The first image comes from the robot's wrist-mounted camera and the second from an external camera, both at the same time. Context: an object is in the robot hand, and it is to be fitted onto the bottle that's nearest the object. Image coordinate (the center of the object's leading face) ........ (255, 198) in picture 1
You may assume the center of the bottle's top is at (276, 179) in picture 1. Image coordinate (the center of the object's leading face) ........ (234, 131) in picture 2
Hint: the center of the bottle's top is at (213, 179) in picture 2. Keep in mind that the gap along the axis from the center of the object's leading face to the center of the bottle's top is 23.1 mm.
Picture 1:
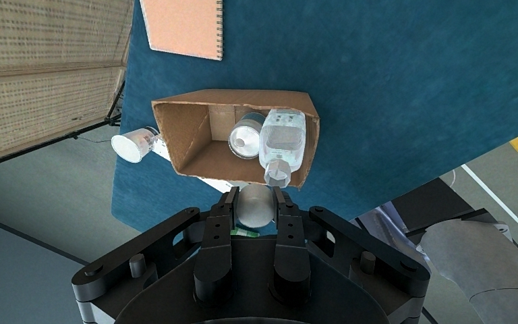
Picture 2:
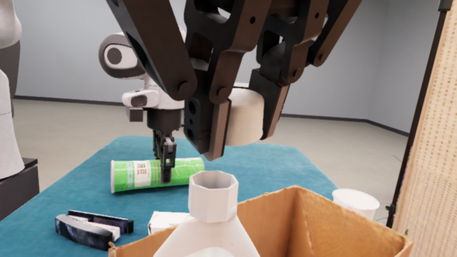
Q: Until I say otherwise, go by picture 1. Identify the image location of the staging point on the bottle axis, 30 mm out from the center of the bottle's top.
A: (272, 201)
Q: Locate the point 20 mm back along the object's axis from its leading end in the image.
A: (255, 213)
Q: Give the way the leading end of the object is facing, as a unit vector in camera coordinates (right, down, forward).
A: [-0.01, -0.43, 0.90]
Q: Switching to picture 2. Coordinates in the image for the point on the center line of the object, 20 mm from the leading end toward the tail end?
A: (234, 98)
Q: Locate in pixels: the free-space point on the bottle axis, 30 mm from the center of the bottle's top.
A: (218, 124)
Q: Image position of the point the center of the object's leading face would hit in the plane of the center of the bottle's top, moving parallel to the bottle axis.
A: (230, 169)
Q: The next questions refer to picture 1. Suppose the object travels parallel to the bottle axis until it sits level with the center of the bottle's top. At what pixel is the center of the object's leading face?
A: (260, 182)
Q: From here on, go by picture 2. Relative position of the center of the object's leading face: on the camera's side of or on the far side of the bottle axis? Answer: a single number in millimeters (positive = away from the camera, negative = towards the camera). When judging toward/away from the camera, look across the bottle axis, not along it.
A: 15.3
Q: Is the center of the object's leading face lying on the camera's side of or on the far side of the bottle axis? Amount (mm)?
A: Far side, 15.3 mm
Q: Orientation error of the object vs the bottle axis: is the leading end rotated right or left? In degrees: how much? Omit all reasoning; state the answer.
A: Right, 4 degrees
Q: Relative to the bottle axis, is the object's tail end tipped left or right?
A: Left
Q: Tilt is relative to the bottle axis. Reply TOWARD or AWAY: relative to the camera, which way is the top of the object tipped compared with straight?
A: TOWARD
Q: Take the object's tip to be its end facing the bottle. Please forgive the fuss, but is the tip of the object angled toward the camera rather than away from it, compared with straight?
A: No
